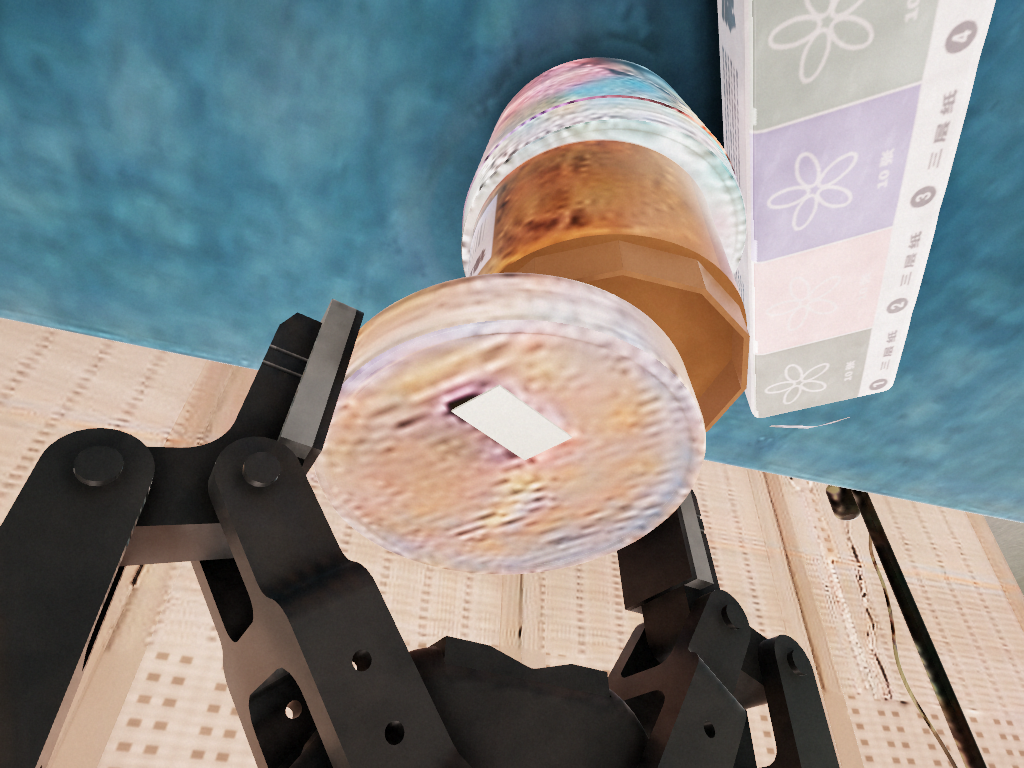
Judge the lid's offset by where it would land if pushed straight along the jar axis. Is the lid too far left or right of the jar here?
left

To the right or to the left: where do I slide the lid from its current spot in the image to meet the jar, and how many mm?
To the right, 24 mm

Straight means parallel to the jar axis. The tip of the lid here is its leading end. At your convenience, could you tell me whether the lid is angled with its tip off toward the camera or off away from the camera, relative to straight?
Away

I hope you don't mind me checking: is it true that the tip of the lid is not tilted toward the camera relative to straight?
Yes

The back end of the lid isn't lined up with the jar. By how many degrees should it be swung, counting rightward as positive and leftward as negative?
-4°

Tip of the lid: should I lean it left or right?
Right.

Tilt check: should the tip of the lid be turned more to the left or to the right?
right

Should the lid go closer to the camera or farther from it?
Farther

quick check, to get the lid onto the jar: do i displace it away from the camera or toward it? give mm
away from the camera, 10 mm

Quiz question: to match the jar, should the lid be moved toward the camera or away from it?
Away from it
